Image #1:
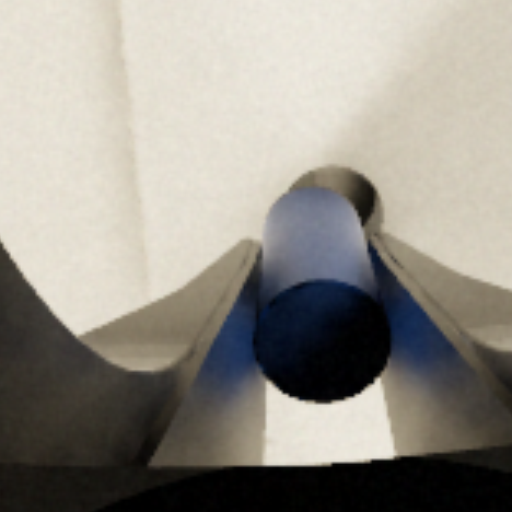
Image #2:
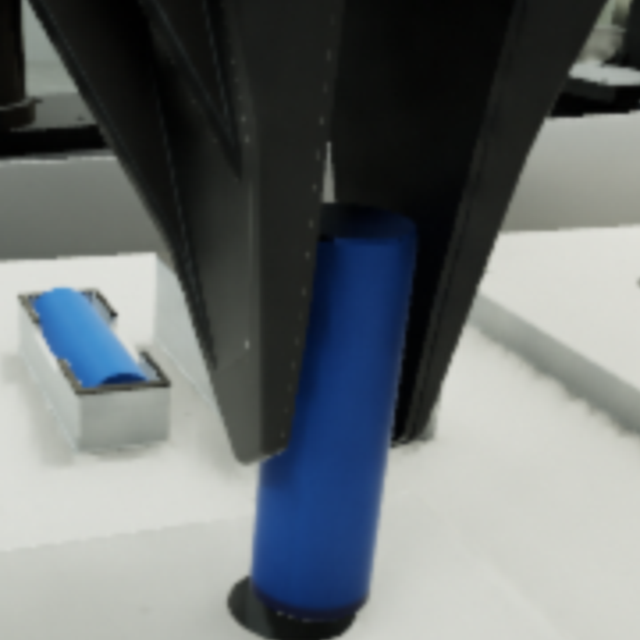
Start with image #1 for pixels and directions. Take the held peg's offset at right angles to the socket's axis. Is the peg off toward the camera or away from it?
away

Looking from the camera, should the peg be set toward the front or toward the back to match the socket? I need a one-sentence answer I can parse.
It should be set toward the front.

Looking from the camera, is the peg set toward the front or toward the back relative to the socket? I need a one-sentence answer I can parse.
It is set toward the back.

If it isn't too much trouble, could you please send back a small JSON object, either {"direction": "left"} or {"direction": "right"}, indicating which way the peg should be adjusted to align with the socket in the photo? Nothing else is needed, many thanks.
{"direction": "right"}

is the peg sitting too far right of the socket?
no
